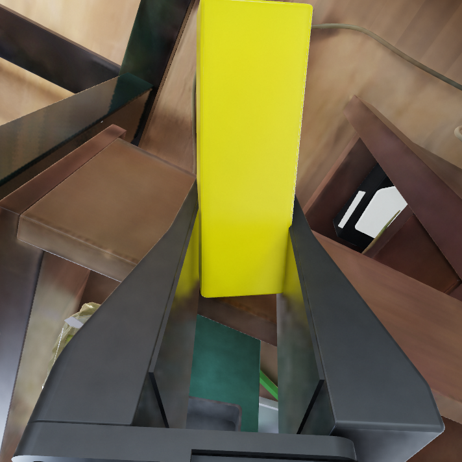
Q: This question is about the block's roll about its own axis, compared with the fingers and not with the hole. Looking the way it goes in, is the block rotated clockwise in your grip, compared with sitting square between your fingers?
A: No

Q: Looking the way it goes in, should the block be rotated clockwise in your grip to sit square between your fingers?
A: Yes

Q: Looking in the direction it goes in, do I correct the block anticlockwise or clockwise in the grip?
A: clockwise

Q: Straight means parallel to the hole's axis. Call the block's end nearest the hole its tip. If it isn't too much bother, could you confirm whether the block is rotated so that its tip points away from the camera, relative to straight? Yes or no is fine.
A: No

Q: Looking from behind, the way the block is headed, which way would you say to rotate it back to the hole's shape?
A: Clockwise.

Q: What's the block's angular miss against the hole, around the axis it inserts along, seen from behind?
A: 13 degrees counterclockwise

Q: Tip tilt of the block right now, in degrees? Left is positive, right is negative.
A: -7°

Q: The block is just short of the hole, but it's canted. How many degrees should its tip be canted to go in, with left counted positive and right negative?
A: +7°

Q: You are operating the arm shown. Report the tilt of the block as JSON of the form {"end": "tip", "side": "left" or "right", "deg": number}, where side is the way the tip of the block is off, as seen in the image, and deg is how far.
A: {"end": "tip", "side": "right", "deg": 7}

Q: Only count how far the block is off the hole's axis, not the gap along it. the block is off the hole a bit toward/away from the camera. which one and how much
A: away, 6.7 mm
